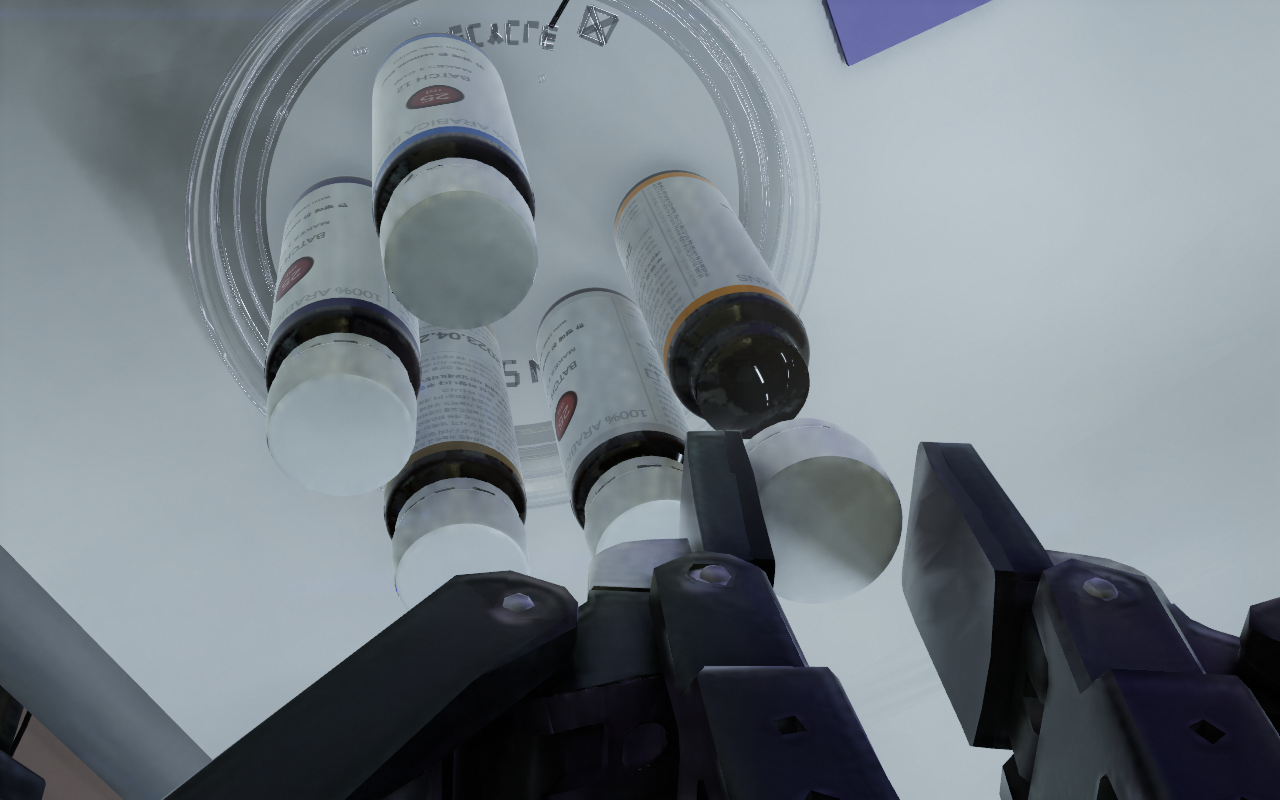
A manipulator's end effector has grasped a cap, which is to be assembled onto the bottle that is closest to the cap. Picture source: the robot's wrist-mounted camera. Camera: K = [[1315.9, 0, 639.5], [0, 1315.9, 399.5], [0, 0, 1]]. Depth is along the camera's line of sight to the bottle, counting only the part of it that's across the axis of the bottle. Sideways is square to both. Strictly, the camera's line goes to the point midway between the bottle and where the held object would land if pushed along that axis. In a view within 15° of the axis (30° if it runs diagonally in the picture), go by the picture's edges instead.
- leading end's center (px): [798, 487]
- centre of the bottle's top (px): [754, 390]
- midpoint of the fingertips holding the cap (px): [815, 503]
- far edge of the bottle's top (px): [775, 432]
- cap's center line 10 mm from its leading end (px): [816, 520]
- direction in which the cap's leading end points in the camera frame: [-0.11, -0.35, 0.93]
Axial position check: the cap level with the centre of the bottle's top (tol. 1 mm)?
no
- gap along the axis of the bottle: 3.24 cm
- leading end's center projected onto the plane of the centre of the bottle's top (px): [741, 373]
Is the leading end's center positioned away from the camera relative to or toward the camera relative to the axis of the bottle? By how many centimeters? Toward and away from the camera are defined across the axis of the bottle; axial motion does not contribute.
toward, 0.39 cm
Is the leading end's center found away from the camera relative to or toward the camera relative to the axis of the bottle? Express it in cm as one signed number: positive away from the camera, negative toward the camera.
-0.39
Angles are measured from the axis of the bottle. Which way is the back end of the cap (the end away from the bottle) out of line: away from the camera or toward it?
Toward it
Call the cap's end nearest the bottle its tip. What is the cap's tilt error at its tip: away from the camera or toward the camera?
The tip is off by 10.1° away from the camera.
